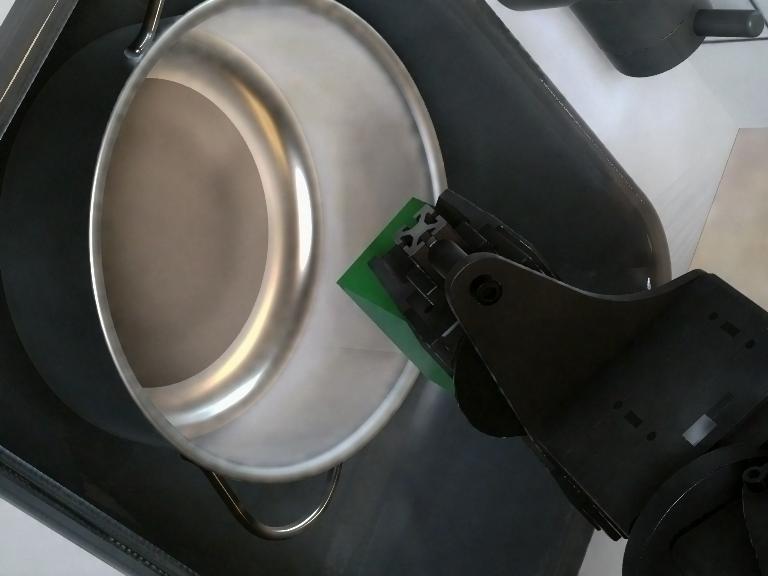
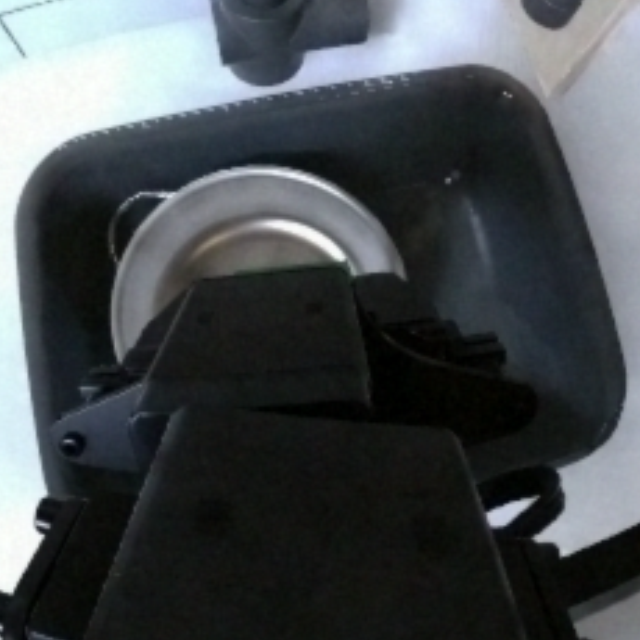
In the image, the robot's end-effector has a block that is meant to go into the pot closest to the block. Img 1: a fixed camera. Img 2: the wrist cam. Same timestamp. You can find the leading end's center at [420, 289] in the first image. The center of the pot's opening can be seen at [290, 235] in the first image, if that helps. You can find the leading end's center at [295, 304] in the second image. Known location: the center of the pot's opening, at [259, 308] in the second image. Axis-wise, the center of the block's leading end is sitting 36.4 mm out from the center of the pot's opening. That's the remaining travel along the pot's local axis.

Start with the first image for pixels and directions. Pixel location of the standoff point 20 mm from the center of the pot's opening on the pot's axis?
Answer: [349, 236]
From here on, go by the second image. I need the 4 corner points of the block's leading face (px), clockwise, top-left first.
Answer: [236, 270], [347, 259], [354, 337], [245, 347]
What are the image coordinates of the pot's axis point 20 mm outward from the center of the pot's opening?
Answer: [256, 300]
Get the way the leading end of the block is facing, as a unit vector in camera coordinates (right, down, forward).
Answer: [0.09, -0.07, 0.99]
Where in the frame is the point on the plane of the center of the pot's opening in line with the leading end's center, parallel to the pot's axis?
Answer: [293, 318]
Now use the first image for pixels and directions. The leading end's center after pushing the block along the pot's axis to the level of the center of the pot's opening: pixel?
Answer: [310, 284]
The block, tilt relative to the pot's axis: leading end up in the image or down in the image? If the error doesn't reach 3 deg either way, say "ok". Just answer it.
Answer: Up
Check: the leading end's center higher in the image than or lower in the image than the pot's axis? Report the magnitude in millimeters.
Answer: Lower, 12.0 mm
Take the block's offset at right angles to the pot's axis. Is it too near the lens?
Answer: No
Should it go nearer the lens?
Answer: Yes
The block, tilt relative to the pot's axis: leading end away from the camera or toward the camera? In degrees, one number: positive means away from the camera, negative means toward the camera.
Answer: 17
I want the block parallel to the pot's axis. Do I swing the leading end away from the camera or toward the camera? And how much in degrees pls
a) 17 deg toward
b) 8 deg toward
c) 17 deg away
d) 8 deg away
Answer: a
